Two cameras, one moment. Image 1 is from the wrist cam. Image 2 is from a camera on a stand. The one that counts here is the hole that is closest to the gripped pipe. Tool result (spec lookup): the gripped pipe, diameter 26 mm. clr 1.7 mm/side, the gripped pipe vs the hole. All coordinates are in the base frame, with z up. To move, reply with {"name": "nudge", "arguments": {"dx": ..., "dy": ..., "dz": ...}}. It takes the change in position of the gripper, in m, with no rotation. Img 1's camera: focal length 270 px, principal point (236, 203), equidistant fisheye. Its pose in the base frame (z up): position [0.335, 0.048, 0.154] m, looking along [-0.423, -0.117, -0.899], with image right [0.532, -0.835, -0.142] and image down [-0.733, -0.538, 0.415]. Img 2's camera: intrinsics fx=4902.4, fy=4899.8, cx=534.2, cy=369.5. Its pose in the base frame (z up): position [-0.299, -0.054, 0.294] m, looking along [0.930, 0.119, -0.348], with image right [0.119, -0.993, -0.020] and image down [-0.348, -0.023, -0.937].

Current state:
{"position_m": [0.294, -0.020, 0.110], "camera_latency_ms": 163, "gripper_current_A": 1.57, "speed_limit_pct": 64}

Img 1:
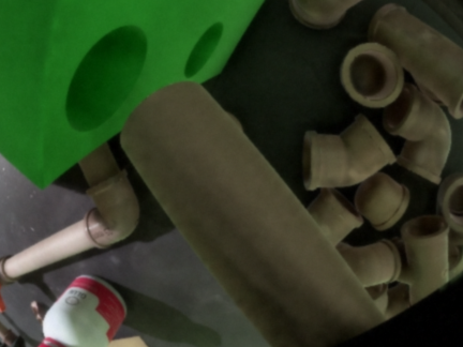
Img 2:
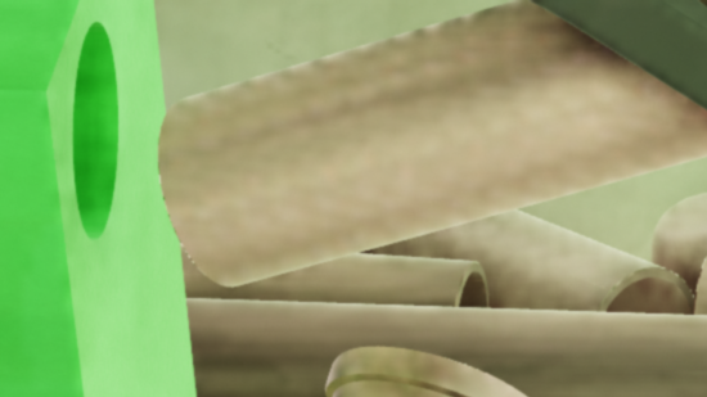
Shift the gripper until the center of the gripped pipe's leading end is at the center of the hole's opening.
{"name": "nudge", "arguments": {"dx": 0.004, "dy": 0.016, "dz": 0.007}}
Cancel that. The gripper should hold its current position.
{"name": "nudge", "arguments": {"dx": 0.000, "dy": 0.000, "dz": 0.000}}
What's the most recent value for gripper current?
1.57 A
